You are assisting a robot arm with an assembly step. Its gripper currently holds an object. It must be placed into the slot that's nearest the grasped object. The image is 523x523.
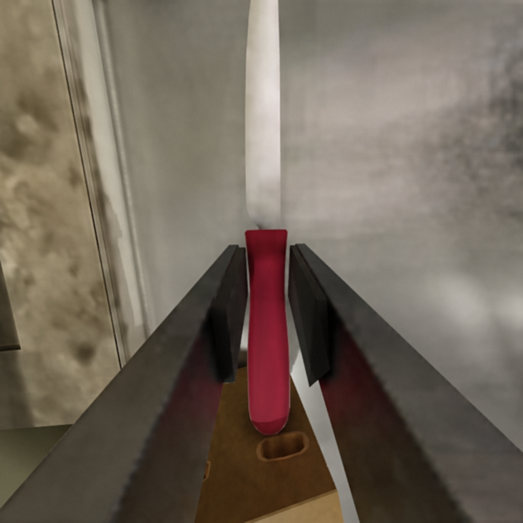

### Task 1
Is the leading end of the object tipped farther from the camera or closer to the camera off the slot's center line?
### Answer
farther
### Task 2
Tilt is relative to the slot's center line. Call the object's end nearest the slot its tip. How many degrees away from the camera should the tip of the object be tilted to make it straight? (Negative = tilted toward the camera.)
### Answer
-6°
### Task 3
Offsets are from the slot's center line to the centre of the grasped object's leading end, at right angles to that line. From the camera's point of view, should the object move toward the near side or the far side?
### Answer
Toward the near side.
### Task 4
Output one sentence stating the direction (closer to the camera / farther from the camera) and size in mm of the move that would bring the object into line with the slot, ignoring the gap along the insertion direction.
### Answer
Move it 5 mm closer to the camera.
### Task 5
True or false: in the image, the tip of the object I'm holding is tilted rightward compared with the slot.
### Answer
False
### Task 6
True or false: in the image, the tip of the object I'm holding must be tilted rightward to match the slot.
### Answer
True
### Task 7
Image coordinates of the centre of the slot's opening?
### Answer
x=282, y=445
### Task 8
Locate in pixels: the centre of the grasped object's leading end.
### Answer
x=269, y=430
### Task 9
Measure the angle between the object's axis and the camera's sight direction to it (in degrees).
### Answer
37 deg
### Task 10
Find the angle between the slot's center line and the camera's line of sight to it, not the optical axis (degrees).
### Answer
39 deg
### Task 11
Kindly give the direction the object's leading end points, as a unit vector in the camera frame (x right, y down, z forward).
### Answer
[0.02, 0.99, 0.15]
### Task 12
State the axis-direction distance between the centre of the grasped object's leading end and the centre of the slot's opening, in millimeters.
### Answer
4 mm
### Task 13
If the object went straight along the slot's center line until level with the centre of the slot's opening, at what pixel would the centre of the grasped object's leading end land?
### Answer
x=271, y=437
